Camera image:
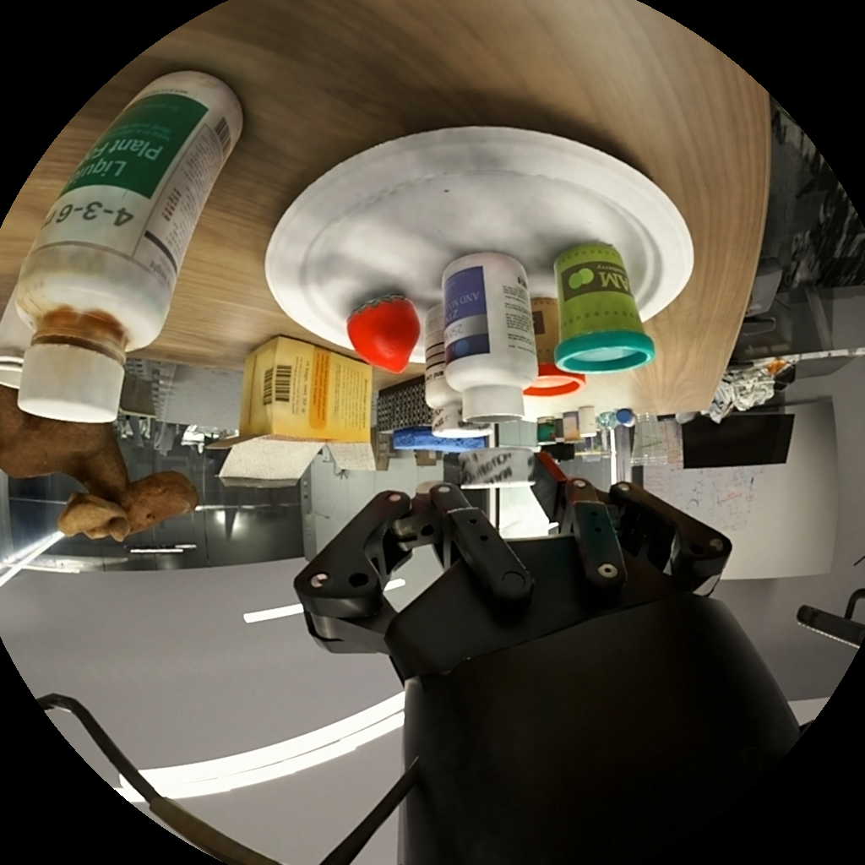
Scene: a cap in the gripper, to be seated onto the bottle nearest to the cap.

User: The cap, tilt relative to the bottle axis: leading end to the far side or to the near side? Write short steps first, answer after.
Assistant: If it were straight, the cap would be seen about 88° from end-on
It's seen about 83° from end-on
Its back end leans 88 - 83 = 5° to the near side, so its leading end points to the far side
Final answer: far side

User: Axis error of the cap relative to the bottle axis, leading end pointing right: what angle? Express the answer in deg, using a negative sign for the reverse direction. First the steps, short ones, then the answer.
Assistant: Leading end at [495, 451]
10 mm back along its center line: [496, 471]
If it were straight, that would be at [496, 471]
The difference has a component of 0.4 px right
At about 1.96 px/mm, that's 0.4 / 1.96 = 0.2 mm
Its back end leans asin(0.2 / 10) = 1° that way, so its leading end points left
Final answer: -1

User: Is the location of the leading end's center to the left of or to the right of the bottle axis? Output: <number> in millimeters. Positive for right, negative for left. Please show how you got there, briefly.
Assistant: Leading end at [495, 451], bottle at [493, 419]
Gap along the axis ≈ 15.5 mm
Pushed straight on, it lands at [495, 421]
Its miss has a component of 0.9 px right
Scale that way ≈ 1.99 px/mm
Offset = 0.9 / 1.99 = 0.5 mm
Final answer: 0.5
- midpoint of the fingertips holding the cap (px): [494, 468]
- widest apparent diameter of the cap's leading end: 74 px
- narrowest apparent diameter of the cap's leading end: 9 px
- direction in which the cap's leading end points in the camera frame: [-0.02, -0.98, 0.18]
